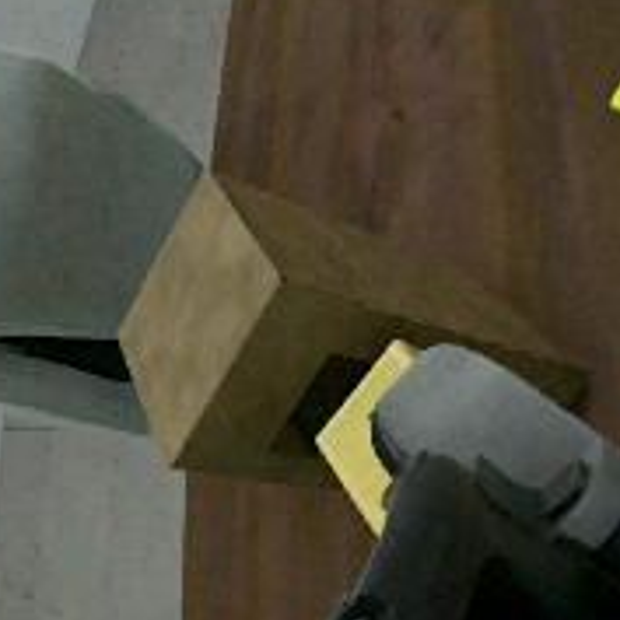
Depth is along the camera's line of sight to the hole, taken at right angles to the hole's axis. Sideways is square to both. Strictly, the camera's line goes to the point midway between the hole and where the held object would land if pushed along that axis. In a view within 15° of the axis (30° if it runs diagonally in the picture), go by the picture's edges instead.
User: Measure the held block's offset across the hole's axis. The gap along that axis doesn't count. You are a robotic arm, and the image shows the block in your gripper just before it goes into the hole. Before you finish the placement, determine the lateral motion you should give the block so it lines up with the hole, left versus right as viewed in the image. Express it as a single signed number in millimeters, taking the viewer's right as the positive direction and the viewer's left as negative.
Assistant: -11.2 mm
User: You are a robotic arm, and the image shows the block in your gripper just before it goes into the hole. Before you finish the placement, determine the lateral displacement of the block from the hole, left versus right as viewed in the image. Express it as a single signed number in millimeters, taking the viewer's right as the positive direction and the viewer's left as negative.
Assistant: +11.2 mm
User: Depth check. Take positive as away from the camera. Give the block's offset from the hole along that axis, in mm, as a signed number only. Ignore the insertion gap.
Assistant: -5.7
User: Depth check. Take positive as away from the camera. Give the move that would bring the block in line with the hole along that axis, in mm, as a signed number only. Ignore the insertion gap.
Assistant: +5.7
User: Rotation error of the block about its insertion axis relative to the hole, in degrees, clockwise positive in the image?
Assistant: +8
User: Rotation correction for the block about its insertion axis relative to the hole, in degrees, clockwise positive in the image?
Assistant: -8
